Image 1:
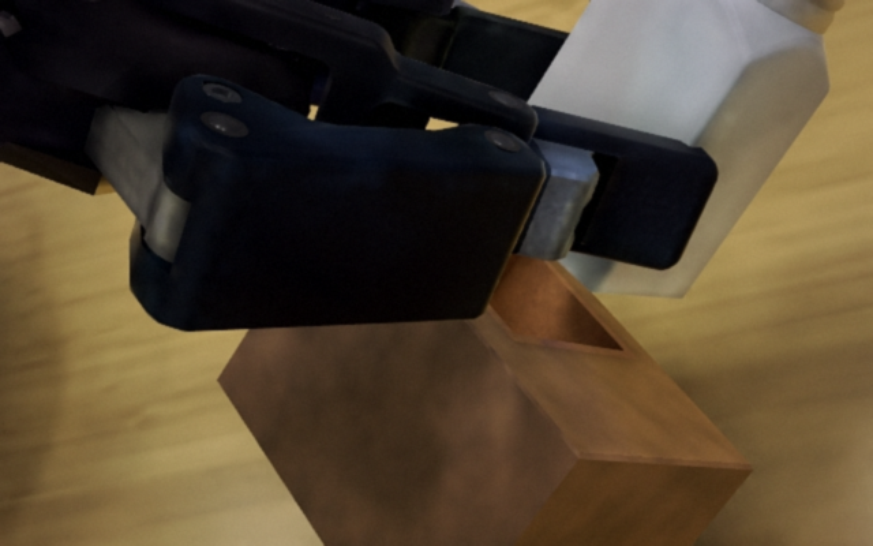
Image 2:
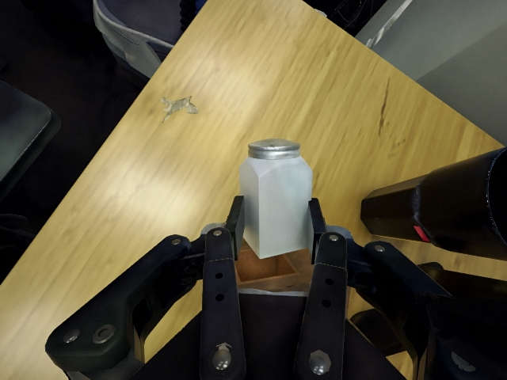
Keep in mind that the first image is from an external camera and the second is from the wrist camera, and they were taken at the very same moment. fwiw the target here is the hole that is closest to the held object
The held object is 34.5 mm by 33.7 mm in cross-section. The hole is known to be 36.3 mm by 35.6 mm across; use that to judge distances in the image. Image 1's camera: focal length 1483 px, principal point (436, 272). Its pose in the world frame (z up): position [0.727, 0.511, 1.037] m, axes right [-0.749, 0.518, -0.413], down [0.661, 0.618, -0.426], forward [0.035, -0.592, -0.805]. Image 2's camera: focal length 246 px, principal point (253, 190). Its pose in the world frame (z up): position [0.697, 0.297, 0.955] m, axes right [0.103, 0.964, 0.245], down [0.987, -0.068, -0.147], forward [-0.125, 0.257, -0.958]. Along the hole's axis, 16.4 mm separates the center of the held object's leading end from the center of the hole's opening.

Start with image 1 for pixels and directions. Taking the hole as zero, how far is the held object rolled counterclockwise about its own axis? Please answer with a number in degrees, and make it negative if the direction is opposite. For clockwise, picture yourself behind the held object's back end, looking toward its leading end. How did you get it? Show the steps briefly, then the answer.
Across its leading end, its midline runs from (524, 192) to (639, 298)
Matched to the hole, that would run from (529, 193) to (633, 297)
So it's rolled about 6° counterclockwise
Answer: 6

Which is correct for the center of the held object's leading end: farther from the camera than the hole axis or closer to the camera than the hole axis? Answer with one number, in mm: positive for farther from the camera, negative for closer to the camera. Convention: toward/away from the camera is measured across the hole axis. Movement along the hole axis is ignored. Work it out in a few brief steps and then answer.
Image 1: leading end at (579, 243), hole at (521, 285)
Image 2: leading end at (273, 241), hole at (260, 262)
Let g be the gap along the axis, d the offset away from image 1's camera, and s the offset to the right in image 1
s ≈ 4.7 mm
In image 1 it looks 13.2 mm out along the axis: 0.95 g + 0.33 d = 13.2
In image 2 it looks 8.4 mm across the axis (right is positive): -0.8 d + 0.6 s = 8.4
Solving: g = 16.3 mm, d = -7.0 mm
Answer: -7.0

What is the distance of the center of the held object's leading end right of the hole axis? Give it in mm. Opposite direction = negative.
4.7

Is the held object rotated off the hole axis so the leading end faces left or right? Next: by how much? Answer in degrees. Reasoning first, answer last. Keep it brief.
Leading end at (579, 243)
50 mm back along its center line: (724, 25)
If it were straight, that would be at (731, 30)
The difference has a component of 8.5 px left
At about 5.46 px/mm, that's 8.5 / 5.46 = 1.6 mm
Its back end leans asin(1.6 / 50) = 2° that way, so its leading end points right
Answer: 2 degrees right

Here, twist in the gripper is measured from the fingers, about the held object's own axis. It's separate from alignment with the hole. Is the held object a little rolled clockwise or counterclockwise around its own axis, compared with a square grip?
Counterclockwise

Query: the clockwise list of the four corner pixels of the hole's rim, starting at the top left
(416, 218), (527, 243), (625, 351), (514, 333)

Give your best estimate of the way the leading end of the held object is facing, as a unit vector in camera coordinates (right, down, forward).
[-0.50, 0.79, 0.35]

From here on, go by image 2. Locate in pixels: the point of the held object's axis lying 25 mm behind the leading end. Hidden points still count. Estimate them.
(273, 206)

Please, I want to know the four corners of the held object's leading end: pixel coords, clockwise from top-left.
(241, 235), (284, 227), (309, 247), (259, 259)

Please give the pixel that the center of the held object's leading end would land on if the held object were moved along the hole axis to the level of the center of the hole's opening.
(272, 262)

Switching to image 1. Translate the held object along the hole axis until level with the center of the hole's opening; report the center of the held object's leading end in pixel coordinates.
(533, 308)

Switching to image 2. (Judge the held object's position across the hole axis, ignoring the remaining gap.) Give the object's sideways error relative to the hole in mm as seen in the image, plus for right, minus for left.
+8.4 mm

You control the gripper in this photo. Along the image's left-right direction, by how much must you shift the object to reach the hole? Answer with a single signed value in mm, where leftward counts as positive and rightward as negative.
+8.4 mm
